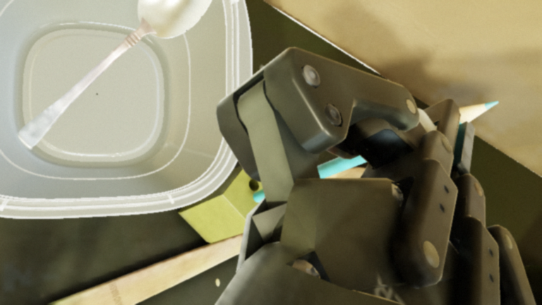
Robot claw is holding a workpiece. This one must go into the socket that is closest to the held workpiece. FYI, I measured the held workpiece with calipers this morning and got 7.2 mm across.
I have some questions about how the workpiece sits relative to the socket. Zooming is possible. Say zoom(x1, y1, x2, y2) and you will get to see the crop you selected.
zoom(210, 160, 310, 260)
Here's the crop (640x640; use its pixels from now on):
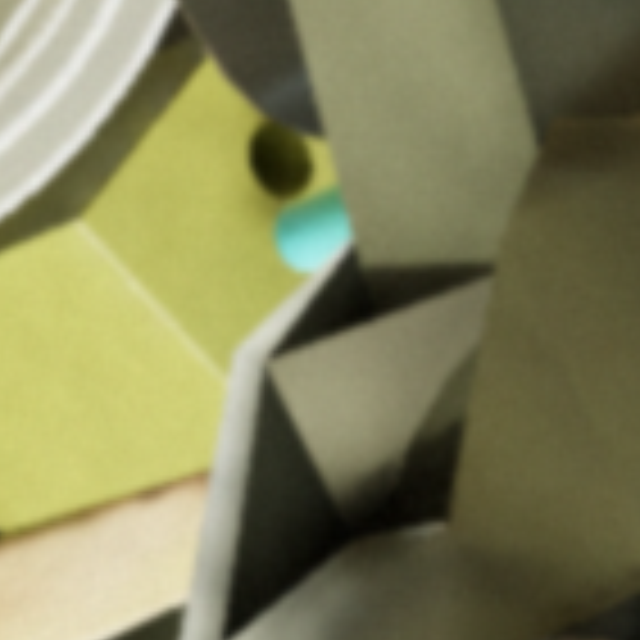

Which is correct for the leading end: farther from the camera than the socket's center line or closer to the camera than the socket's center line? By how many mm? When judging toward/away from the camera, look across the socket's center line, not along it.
4.6 mm closer

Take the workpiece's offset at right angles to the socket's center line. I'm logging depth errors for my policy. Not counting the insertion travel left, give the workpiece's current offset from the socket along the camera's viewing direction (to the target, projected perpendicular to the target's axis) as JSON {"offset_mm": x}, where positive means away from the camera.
{"offset_mm": -4.6}

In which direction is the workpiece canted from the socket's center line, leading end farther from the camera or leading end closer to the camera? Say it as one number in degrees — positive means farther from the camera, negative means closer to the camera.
1

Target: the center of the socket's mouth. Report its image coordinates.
(280, 159)

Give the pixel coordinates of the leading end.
(299, 238)

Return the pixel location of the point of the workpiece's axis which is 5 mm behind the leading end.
(330, 226)

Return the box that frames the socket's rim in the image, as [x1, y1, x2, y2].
[248, 120, 312, 198]

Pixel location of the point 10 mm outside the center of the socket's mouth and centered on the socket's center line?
(343, 132)

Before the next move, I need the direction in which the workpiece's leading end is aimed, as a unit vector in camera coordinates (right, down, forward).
[-0.61, 0.30, 0.73]

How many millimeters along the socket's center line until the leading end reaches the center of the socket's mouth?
3.6 mm

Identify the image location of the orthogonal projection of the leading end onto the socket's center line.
(303, 150)

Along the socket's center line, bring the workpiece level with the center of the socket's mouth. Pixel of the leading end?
(276, 247)

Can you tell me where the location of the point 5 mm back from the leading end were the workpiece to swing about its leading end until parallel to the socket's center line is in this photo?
(331, 226)

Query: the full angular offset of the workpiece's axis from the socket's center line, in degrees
1
